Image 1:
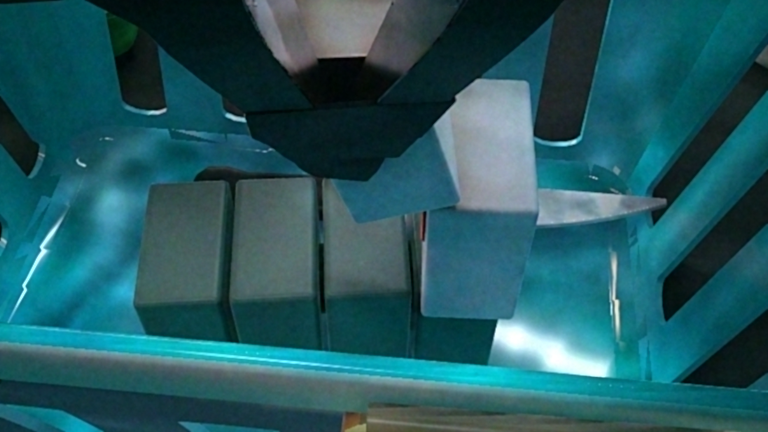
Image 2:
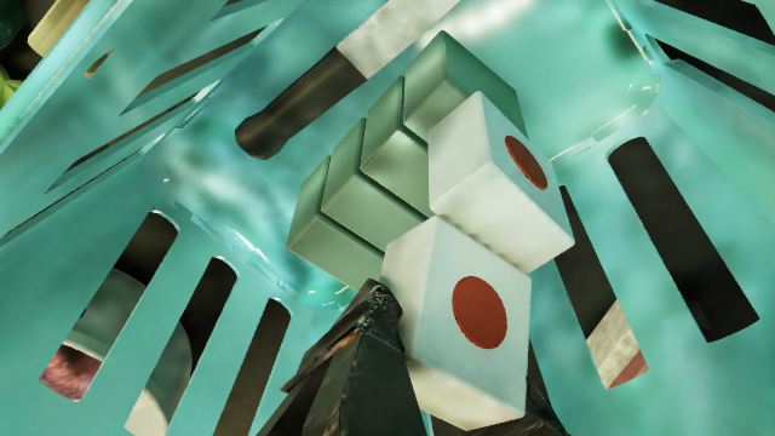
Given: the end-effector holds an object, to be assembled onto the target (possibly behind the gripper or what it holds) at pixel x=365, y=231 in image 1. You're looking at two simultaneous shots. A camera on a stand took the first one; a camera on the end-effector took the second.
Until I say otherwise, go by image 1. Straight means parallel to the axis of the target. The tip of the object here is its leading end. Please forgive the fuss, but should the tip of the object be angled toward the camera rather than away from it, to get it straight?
Yes
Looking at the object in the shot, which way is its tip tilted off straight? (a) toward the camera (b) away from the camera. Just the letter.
b
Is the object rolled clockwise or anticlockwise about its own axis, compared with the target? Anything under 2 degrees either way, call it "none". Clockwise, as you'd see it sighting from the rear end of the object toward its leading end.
none
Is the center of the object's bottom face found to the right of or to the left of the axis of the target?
Right
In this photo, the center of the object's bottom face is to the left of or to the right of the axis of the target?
Right
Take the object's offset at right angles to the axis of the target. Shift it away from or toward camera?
Away
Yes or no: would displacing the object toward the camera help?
No
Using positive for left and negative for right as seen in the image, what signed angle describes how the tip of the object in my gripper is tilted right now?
-16°
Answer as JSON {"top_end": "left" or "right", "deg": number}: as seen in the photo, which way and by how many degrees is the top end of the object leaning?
{"top_end": "left", "deg": 16}
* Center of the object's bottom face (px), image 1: [402, 142]
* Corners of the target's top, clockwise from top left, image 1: [322, 174], [401, 171], [412, 294], [324, 297]
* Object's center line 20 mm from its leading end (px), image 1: [373, 74]
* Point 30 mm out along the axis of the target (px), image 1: [364, 145]
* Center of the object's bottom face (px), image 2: [459, 259]
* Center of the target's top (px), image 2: [421, 181]
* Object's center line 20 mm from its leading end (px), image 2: [450, 325]
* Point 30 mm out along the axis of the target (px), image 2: [421, 241]
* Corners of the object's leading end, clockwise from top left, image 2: [385, 242], [435, 212], [533, 277], [480, 300]
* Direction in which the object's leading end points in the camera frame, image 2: [0.18, -0.78, 0.60]
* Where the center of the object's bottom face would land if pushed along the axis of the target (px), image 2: [453, 179]
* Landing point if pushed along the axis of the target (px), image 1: [397, 255]
